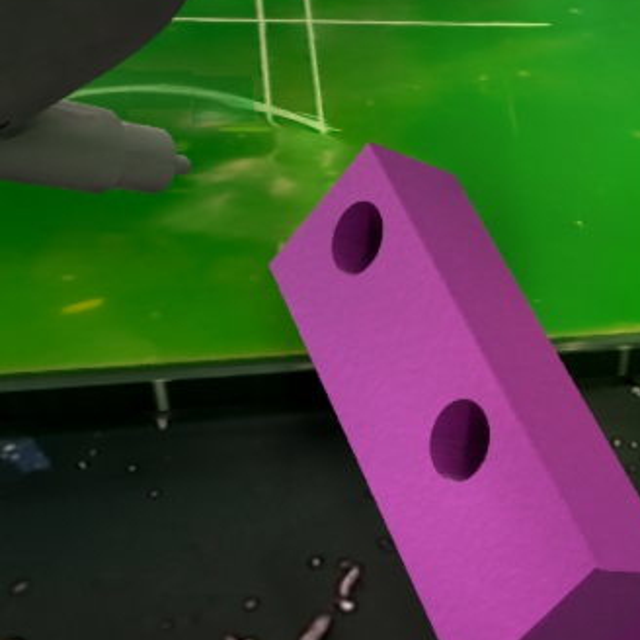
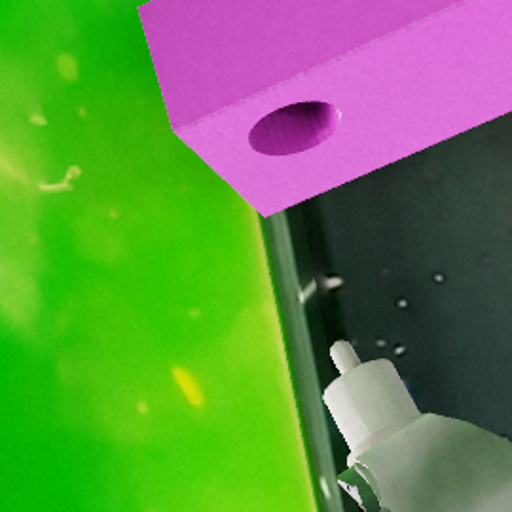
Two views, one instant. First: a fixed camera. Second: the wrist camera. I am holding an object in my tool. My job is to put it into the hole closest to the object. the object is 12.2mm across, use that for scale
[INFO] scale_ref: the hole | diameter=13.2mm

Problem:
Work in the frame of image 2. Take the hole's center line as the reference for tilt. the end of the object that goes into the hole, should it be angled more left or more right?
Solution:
right

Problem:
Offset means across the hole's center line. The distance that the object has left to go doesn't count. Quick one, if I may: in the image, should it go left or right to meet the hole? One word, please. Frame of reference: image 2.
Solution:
right
